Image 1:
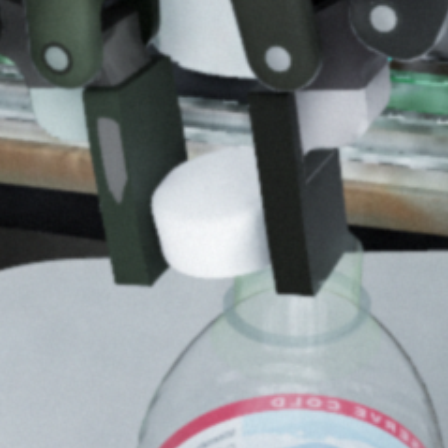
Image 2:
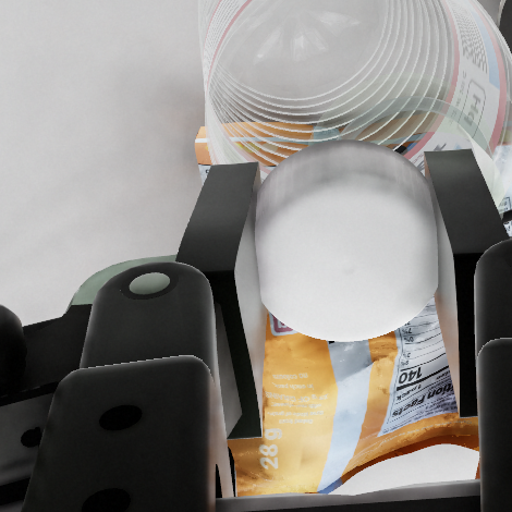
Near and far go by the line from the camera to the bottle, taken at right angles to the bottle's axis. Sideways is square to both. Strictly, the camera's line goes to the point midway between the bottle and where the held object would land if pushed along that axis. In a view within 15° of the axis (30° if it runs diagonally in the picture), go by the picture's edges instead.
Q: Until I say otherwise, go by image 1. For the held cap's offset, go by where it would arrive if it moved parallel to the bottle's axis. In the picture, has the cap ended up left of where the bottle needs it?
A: Yes
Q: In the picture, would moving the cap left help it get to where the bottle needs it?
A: No
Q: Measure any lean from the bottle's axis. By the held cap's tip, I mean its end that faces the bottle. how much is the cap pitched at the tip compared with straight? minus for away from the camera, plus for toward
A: -6°
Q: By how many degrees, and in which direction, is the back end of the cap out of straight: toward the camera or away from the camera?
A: 6°, toward the camera
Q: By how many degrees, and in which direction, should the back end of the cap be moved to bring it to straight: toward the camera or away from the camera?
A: 6°, away from the camera
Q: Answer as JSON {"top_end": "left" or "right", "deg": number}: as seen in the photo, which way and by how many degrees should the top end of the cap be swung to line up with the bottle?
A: {"top_end": "right", "deg": 11}
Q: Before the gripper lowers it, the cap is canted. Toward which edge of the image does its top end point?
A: Left
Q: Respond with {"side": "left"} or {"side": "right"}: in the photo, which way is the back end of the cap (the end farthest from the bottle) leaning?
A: {"side": "left"}
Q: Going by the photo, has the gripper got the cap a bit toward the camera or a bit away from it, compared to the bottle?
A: A bit away from the camera, 4.7 mm.
